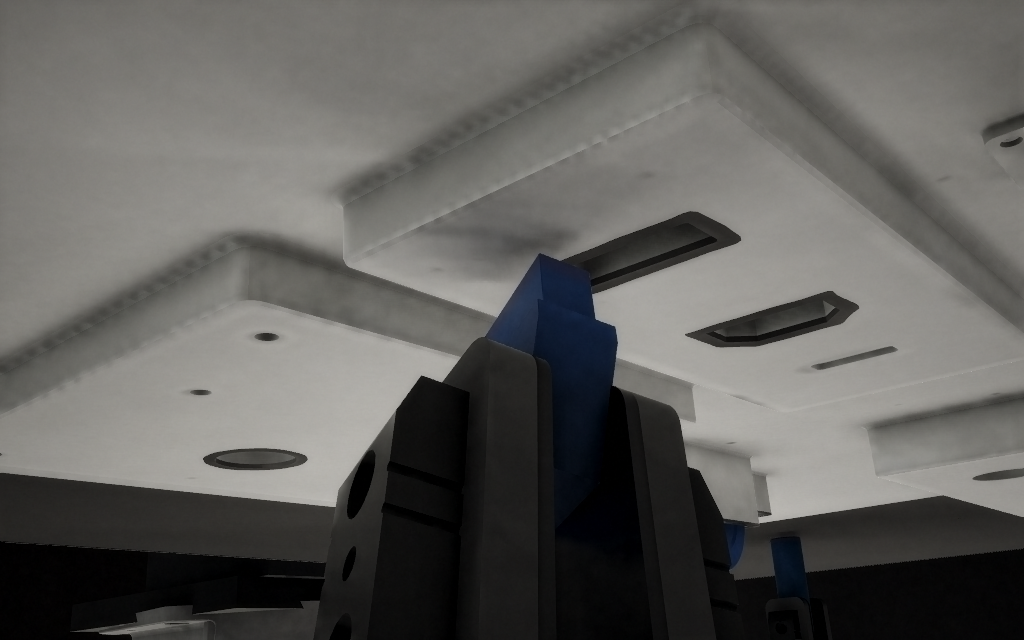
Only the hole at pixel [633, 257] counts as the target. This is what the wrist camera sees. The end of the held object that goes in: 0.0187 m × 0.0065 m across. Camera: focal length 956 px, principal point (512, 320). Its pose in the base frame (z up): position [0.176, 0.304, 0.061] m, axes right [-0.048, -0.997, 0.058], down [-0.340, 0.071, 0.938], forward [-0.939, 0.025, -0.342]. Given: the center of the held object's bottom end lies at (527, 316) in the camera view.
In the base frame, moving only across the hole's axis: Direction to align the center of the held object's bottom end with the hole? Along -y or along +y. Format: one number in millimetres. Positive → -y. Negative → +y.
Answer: 13.2
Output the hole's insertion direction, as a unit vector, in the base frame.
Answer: [0.00, 0.00, -1.00]
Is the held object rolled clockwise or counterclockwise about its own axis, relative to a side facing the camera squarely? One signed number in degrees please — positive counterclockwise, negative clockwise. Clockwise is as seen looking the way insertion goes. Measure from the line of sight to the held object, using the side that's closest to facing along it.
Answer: -29
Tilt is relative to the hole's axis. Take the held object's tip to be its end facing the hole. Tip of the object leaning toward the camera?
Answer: No
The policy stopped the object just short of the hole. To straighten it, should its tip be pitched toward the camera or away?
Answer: Its tip should be pitched toward the camera.
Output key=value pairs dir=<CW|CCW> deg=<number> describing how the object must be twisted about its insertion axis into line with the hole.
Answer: dir=CW deg=22
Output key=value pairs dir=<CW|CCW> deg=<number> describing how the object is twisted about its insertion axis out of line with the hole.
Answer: dir=CCW deg=22
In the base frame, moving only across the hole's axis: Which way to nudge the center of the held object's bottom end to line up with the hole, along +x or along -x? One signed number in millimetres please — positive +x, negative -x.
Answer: 0.0
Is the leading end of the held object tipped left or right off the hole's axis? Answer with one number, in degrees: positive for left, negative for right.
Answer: 1
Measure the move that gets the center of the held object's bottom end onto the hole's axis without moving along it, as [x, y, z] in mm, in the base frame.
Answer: [0.0, -13.2, 0.0]
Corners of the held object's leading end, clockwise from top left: (539, 252), (589, 271), (517, 373), (470, 358)
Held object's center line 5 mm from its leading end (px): (529, 346)
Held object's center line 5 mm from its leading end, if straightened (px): (530, 356)
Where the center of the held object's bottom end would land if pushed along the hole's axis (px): (524, 265)
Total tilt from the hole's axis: 27 deg
